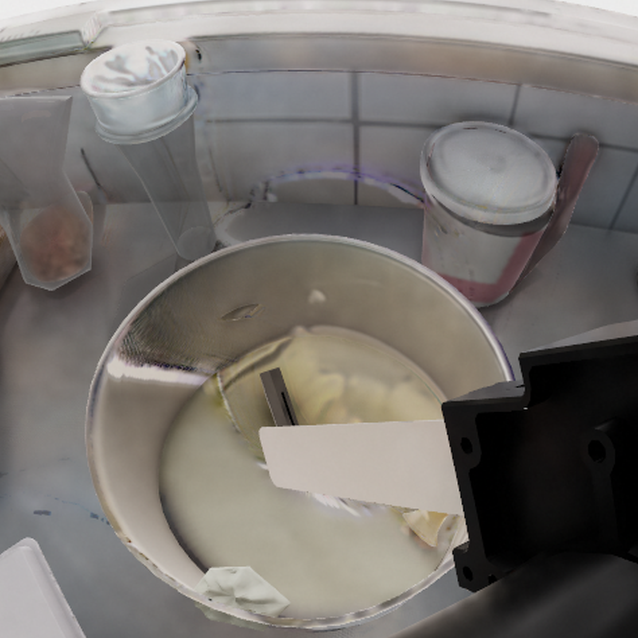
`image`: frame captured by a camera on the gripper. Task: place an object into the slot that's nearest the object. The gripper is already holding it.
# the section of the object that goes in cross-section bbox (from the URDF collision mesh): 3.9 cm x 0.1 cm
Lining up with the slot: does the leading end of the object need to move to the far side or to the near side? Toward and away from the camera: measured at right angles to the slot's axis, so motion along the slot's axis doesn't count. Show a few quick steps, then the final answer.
Leading end at (265, 456), slot at (291, 420)
Gap along the axis ≈ 8.2 mm
Pushed straight in, it lands at (260, 457)
Its miss has a component of 34.8 px to the near side
Scale that way ≈ 1.37 px/mm
Offset = 34.8 / 1.37 = 25.4 mm
So: far side
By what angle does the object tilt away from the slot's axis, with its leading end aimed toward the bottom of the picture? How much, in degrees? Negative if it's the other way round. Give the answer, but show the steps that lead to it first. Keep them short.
Leading end at (265, 456)
50 mm back along its center line: (302, 459)
If it were straight, that would be at (302, 455)
The difference has a component of 4.0 px toward the bottom of the picture
At about 1.78 px/mm, that's 4.0 / 1.78 = 2.2 mm
Its back end leans asin(2.2 / 50) = 3° that way, so its leading end points toward the top of the picture
So: -3
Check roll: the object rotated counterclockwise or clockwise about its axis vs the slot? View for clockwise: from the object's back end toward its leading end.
clockwise
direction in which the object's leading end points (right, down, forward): [-0.44, 0.05, 0.90]
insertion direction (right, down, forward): [-0.44, 0.09, 0.89]
